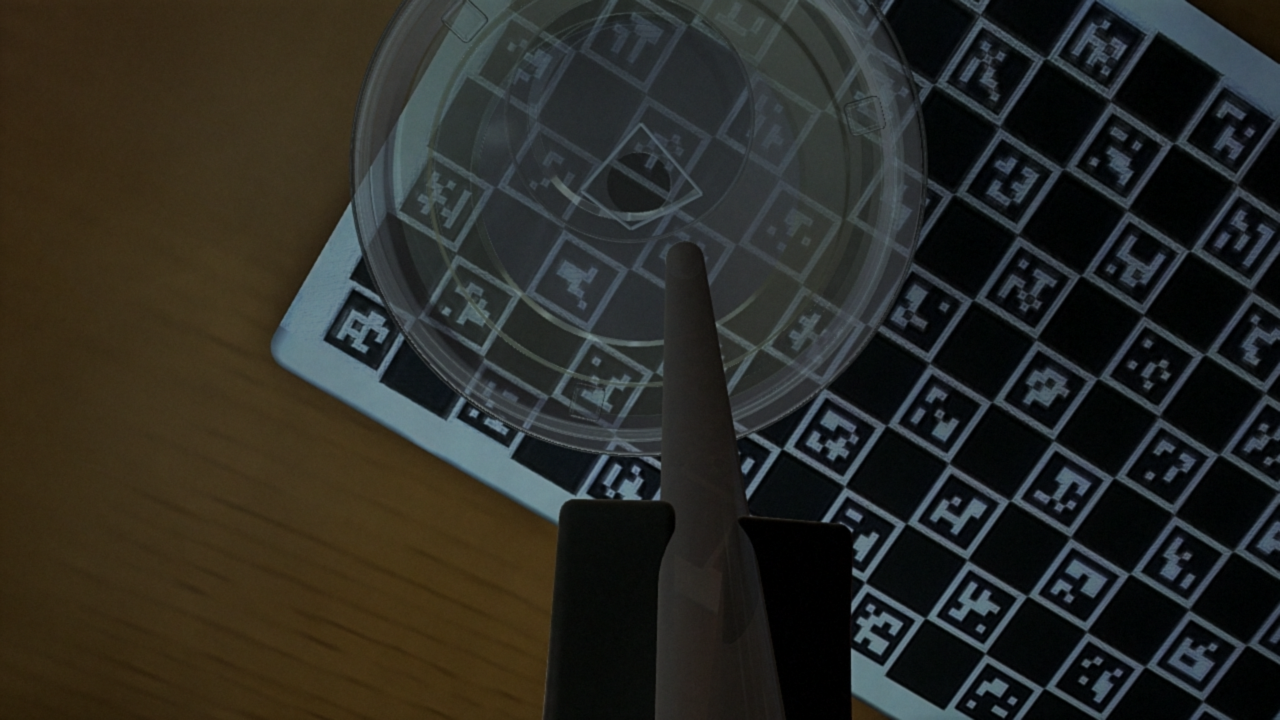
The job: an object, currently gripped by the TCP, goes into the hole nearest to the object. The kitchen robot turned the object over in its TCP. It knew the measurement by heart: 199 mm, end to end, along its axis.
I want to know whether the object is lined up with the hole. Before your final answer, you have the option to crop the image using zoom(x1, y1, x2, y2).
zoom(490, 60, 790, 360)
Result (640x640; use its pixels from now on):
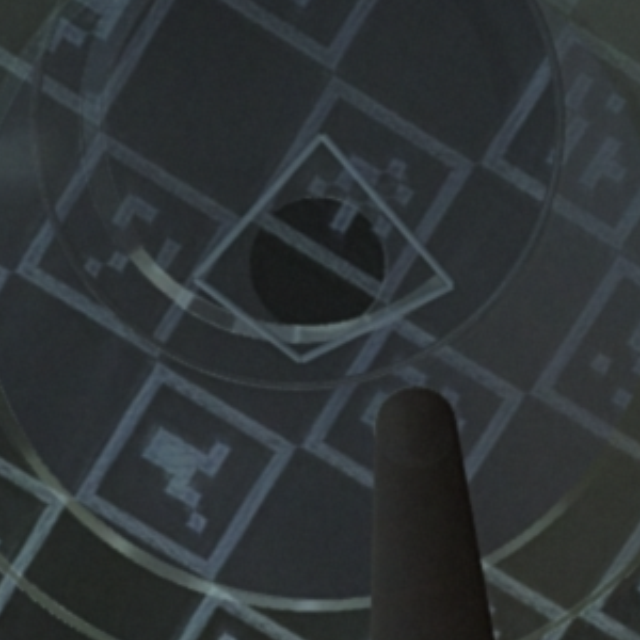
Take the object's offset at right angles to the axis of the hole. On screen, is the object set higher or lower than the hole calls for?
lower
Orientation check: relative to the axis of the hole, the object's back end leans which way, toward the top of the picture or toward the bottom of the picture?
up
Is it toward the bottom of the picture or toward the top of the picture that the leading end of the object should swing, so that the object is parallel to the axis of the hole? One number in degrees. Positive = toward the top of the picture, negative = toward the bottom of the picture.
4
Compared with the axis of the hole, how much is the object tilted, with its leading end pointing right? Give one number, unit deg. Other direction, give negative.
1
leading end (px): [415, 426]
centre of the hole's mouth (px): [330, 253]
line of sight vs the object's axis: 7 degrees
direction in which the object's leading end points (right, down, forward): [0.02, -0.19, 0.98]
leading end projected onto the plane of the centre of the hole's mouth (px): [406, 343]
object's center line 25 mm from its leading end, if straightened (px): [424, 503]
